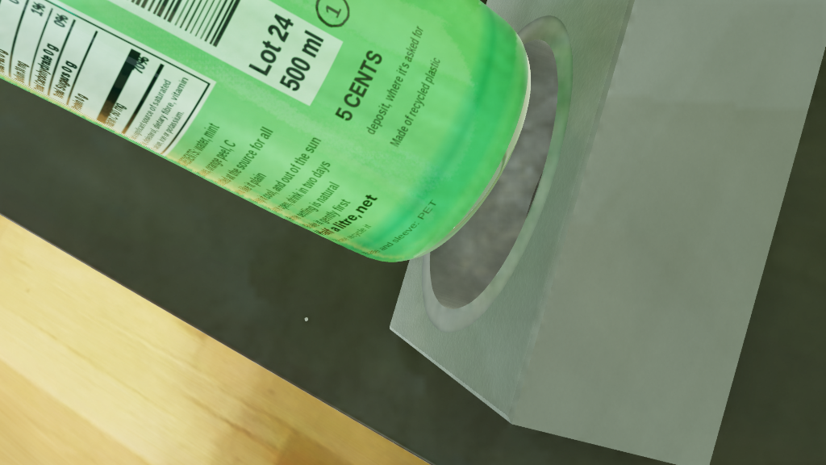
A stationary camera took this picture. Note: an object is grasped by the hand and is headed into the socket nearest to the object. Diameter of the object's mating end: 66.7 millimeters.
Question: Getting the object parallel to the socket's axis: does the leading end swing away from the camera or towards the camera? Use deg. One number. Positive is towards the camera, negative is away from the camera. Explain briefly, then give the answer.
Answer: If it were straight, the object would be seen about 75° from end-on
It's seen about 65° from end-on
Its rear end leans 75 - 65 = 10° towards the camera, so its leading end points away from the camera
Answer: 10
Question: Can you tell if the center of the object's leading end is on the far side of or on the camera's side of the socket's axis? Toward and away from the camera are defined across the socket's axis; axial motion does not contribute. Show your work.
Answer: Leading end at (452, 153), socket at (484, 175)
Gap along the axis ≈ 8.7 mm
Pushed straight in, it lands at (483, 163)
Its miss has a component of 5.5 px away from the camera
Scale that way ≈ 1.25 px/mm
Offset = 5.5 / 1.25 = 4.4 mm
Answer: Far side
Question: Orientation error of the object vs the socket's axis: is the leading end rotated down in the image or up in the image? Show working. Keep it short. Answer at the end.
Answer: Leading end at (452, 153)
50 mm back along its center line: (276, 49)
If it were straight, that would be at (258, 85)
The difference has a component of 39.5 px up in the image
At about 4.43 px/mm, that's 39.5 / 4.43 = 8.9 mm
Its rear end leans asin(8.9 / 50) = 10° that way, so its leading end points down in the image
Answer: Down
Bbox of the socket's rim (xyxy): [429, 39, 557, 308]
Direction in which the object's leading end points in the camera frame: [0.80, 0.41, 0.43]
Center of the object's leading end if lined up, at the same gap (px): (453, 164)
